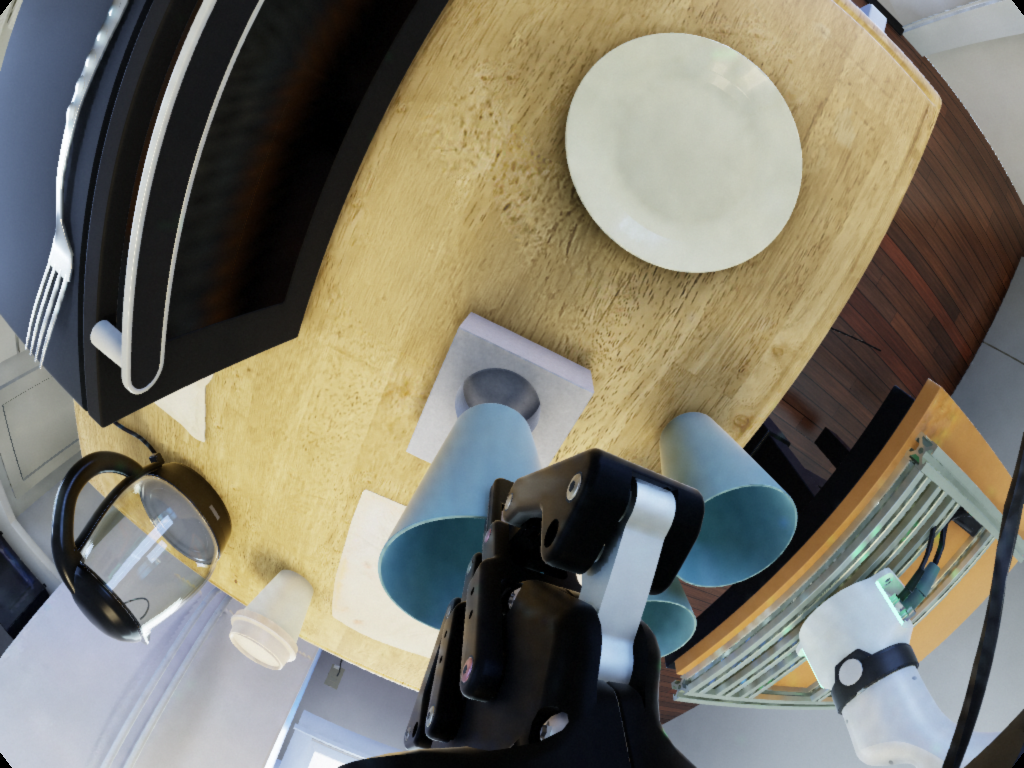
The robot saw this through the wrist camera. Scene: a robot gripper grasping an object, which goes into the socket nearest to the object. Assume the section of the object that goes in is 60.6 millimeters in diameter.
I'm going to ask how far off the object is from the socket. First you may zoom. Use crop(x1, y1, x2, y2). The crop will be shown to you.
crop(290, 310, 580, 600)
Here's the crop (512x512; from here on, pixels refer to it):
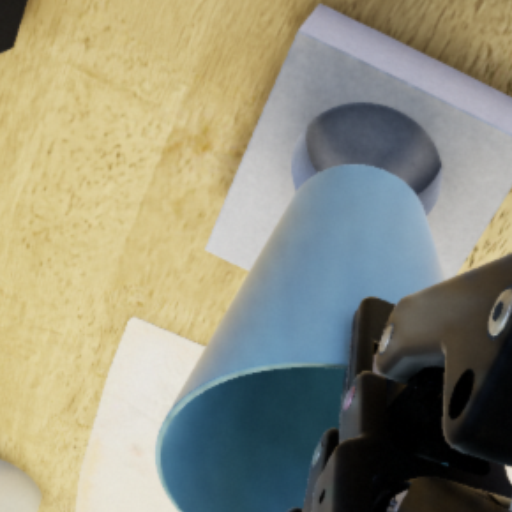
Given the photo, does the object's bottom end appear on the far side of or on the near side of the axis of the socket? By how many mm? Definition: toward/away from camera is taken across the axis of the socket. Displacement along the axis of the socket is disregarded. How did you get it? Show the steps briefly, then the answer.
Leading end at [356, 223], socket at [365, 173]
Gap along the axis ≈ 22.4 mm
Pushed straight in, it lands at [364, 195]
Its miss has a component of 21.3 px to the far side
Scale that way ≈ 2.18 px/mm
Offset = 21.3 / 2.18 = 9.8 mm
Final answer: far side, 9.8 mm
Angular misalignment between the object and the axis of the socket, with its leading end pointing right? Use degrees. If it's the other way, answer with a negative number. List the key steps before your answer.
Leading end at [356, 223]
50 mm back along its center line: [347, 304]
If it were straight, that would be at [334, 300]
The difference has a component of 13.9 px right
At about 3.08 px/mm, that's 13.9 / 3.08 = 4.5 mm
Its tail end leans asin(4.5 / 50) = 5° that way, so its leading end points left
Final answer: -5
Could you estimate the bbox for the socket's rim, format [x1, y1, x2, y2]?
[291, 102, 442, 239]
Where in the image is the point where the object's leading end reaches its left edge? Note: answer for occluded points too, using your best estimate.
[290, 206]
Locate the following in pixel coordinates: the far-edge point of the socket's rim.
[347, 235]
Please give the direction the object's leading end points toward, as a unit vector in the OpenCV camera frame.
[0.02, -0.42, 0.91]
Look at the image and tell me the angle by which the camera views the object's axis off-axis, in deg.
32°
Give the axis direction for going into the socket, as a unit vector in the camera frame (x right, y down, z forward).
[0.10, -0.40, 0.91]
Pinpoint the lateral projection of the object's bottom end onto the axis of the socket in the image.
[357, 200]
